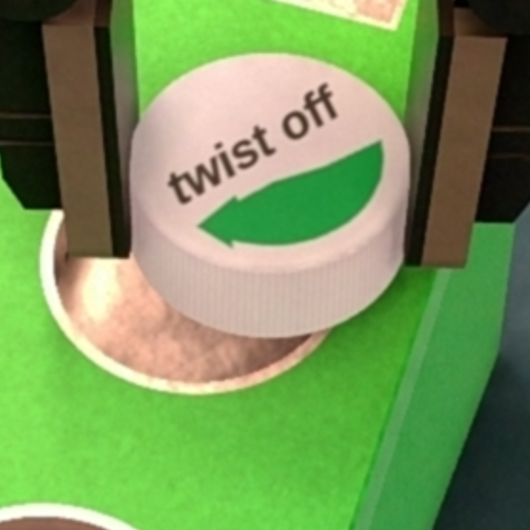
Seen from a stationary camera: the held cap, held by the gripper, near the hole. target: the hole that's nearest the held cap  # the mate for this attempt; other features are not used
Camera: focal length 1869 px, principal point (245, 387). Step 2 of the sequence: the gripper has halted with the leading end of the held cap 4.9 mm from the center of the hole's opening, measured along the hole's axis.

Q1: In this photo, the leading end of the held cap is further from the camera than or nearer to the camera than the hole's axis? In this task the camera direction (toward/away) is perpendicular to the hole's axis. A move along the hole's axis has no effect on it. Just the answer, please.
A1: Further
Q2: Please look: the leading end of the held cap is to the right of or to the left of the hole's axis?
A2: Right
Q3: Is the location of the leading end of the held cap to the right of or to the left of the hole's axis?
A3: Right
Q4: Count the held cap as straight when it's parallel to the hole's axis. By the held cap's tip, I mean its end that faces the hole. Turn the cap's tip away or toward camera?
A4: away
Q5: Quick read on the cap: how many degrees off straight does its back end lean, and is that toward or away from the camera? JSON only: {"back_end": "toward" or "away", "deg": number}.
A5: {"back_end": "away", "deg": 3.9}
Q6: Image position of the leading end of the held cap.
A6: (268, 223)
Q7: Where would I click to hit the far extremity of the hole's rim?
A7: (200, 139)
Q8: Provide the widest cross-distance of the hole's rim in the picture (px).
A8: 288
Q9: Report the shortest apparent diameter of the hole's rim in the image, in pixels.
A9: 241
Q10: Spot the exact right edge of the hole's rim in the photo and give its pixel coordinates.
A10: (341, 259)
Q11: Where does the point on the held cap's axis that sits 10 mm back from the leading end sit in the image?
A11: (269, 168)
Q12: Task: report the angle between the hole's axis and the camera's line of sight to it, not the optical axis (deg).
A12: 32.9
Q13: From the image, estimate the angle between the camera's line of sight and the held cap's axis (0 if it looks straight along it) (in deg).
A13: 37.9
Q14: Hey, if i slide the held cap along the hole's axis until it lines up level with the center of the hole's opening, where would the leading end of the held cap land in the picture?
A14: (267, 246)
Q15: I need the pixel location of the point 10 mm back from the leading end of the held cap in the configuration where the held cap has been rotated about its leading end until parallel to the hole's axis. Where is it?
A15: (270, 173)
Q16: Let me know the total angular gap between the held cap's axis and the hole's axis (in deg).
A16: 3.9
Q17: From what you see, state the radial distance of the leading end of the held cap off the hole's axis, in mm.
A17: 8.5
